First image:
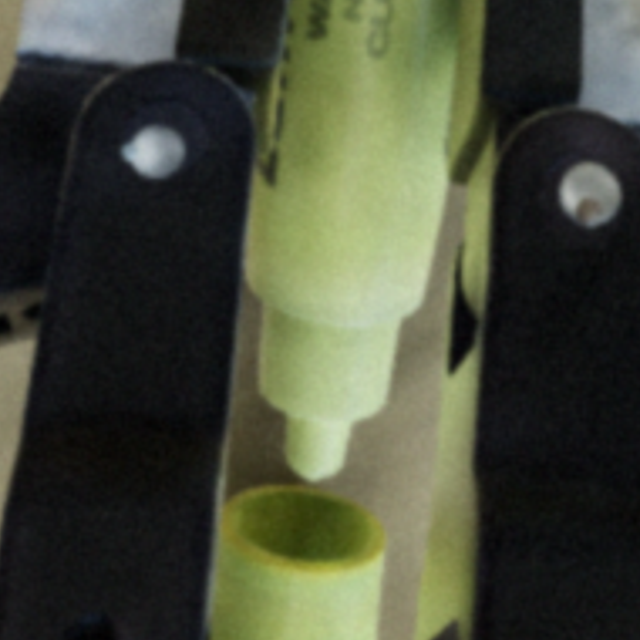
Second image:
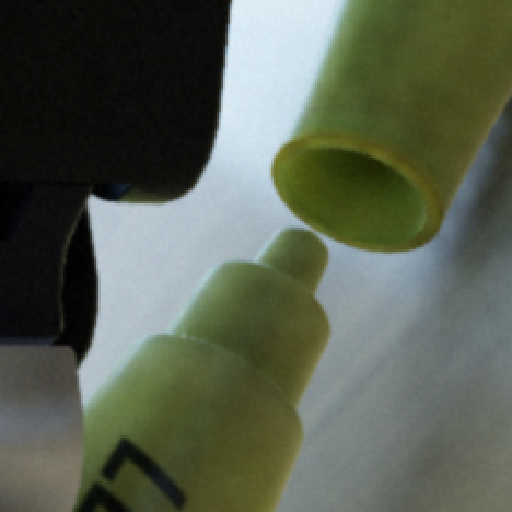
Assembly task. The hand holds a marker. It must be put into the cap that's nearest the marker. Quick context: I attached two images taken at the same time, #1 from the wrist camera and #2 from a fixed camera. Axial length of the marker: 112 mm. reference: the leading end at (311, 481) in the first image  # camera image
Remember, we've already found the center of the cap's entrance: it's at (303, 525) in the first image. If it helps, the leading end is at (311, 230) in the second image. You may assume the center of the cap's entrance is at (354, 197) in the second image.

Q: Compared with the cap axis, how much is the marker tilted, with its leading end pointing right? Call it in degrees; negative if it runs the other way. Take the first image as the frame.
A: 1
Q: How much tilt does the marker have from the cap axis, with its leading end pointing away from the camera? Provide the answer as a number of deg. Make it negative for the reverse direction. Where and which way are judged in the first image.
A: 4
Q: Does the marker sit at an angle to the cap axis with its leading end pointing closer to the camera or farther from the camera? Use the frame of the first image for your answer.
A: farther
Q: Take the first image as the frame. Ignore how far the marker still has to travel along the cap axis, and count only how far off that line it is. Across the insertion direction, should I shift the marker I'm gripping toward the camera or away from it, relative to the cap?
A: I should shift it away from the camera.
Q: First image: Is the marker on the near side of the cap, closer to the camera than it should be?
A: Yes
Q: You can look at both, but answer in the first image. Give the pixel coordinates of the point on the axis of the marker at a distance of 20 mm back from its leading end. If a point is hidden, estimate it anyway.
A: (335, 277)
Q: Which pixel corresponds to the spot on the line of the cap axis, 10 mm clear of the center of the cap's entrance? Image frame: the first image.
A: (317, 423)
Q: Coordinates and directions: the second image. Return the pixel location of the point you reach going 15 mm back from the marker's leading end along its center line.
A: (235, 359)
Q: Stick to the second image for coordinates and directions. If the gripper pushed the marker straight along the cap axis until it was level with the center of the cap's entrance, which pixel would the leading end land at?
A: (334, 184)
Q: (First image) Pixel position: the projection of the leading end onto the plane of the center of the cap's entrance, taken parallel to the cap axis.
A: (303, 536)
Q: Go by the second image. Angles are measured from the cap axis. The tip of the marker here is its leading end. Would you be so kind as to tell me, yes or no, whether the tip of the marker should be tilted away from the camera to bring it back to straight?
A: No
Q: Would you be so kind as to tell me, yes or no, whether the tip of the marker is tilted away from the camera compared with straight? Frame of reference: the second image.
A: Yes
